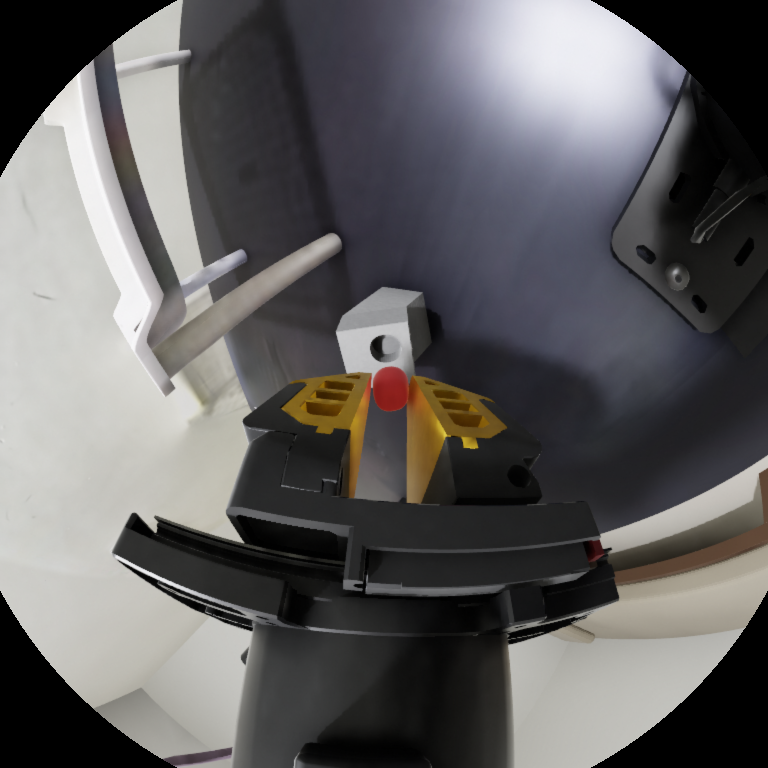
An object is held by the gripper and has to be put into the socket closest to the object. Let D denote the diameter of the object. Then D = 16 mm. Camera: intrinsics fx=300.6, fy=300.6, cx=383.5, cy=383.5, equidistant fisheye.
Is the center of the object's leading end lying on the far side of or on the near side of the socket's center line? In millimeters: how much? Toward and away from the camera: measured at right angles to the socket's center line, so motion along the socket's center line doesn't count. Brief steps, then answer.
Leading end at (390, 382), socket at (385, 348)
Gap along the axis ≈ 33.7 mm
Pushed straight in, it lands at (391, 348)
Its miss has a component of 0.7 px to the near side
Scale that way ≈ 1.61 px/mm
Offset = 0.7 / 1.61 = 0.4 mm
So: near side, 0.4 mm
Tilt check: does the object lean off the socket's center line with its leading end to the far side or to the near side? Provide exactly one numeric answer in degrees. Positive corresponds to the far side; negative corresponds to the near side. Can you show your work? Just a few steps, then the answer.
If it were straight, the object would be seen about 34° from end-on
It's seen about 23° from end-on
Its back end leans 34 - 23 = 11° to the near side, so its leading end points to the far side
So: 11
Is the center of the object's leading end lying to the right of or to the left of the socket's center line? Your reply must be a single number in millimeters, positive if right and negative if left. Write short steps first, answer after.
Leading end at (390, 382), socket at (385, 348)
Gap along the axis ≈ 33.7 mm
Pushed straight in, it lands at (391, 348)
Its miss has a component of 5.5 px right
Scale that way ≈ 1.81 px/mm
Offset = 5.5 / 1.81 = 3.0 mm
So: 3.0
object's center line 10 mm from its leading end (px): (390, 391)
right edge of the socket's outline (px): (401, 349)
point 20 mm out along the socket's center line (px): (384, 367)
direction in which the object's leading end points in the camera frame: [0.01, -0.39, 0.92]
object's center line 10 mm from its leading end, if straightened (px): (390, 395)
